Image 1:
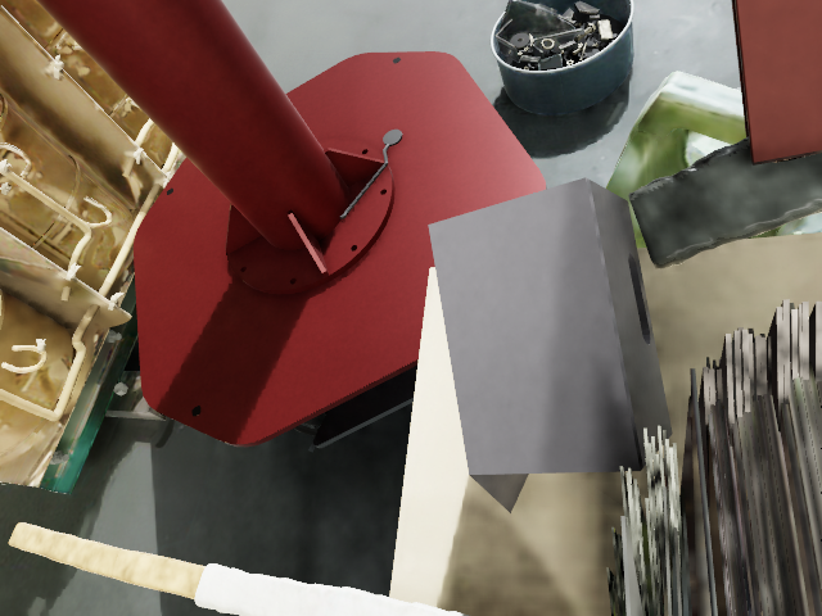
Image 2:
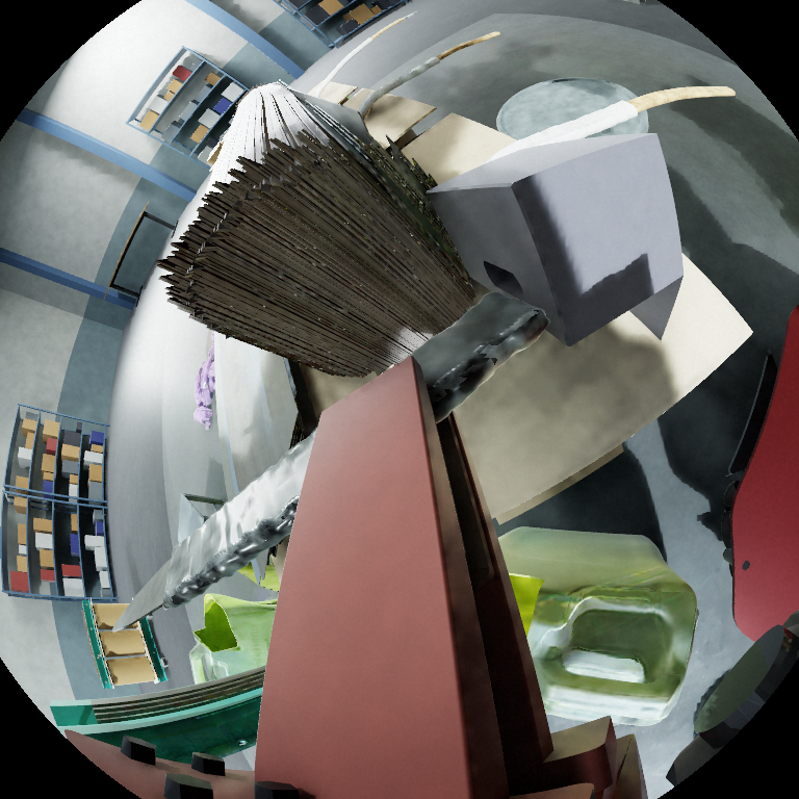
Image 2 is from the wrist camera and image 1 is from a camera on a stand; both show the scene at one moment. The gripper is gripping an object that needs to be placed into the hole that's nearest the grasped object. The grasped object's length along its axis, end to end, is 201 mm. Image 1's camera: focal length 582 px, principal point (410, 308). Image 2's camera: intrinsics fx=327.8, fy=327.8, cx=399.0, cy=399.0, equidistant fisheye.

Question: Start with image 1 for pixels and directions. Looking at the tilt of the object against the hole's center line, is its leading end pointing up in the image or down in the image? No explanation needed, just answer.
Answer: Down
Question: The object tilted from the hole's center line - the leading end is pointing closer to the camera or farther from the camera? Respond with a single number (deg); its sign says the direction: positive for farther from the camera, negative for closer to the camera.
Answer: -5
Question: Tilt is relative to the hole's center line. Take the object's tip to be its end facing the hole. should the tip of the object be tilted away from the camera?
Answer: yes
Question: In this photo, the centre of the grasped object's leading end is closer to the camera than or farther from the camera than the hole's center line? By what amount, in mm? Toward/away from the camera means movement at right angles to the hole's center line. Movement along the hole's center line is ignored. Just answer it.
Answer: 1.8 mm farther
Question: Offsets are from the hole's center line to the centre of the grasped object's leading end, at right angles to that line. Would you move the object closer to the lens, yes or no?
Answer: Yes
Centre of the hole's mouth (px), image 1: (639, 298)
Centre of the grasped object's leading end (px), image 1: (640, 232)
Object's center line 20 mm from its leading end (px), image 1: (723, 199)
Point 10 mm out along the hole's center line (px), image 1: (681, 291)
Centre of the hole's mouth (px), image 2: (502, 280)
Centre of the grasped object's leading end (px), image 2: (522, 305)
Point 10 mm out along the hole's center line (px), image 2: (472, 297)
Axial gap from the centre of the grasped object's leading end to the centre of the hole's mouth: 3.2 mm
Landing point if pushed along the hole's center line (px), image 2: (533, 299)
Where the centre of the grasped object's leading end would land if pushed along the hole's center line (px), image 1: (627, 235)
